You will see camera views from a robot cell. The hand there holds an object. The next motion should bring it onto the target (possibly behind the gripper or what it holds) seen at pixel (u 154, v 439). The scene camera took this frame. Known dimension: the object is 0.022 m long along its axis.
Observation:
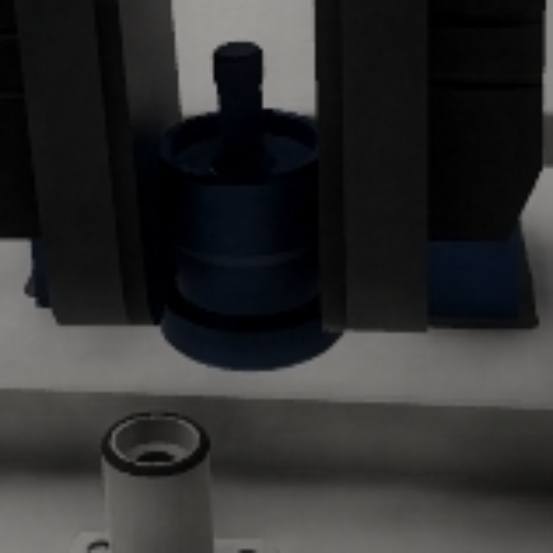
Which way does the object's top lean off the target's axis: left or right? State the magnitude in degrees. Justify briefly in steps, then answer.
Lower end at (253, 323)
20 mm back along its center line: (238, 70)
If it were straight, that would be at (243, 68)
The difference has a component of 5.6 px left
At about 14.75 px/mm, that's 5.6 / 14.75 = 0.4 mm
Its top leans asin(0.4 / 20) = 1° that way, so its lower end points right
Final answer: left, 1°

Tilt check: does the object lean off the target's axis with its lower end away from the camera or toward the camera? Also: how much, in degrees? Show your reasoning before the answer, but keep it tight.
If it were straight, the object would be seen about 60° from end-on
It's seen about 59° from end-on
Its top leans 60 - 59 = 1° toward the camera, so its lower end points away from the camera
Final answer: away, 1°

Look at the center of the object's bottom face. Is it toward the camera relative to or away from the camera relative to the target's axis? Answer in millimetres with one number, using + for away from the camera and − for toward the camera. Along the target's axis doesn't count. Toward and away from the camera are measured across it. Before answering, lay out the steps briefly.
Lower end at (253, 323), target at (154, 439)
Gap along the axis ≈ 11.2 mm
Pushed straight on, it lands at (258, 453)
Its miss has a component of 16.8 px toward the camera
Scale that way ≈ 7.48 px/mm
Offset = 16.8 / 7.48 = 2.2 mm
Final answer: -2.2

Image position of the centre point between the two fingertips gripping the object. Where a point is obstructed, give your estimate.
(245, 181)

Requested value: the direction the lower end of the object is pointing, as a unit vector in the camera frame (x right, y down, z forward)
[0.11, 0.92, 0.37]

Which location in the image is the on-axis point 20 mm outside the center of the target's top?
(139, 206)

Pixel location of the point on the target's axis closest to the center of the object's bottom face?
(146, 312)
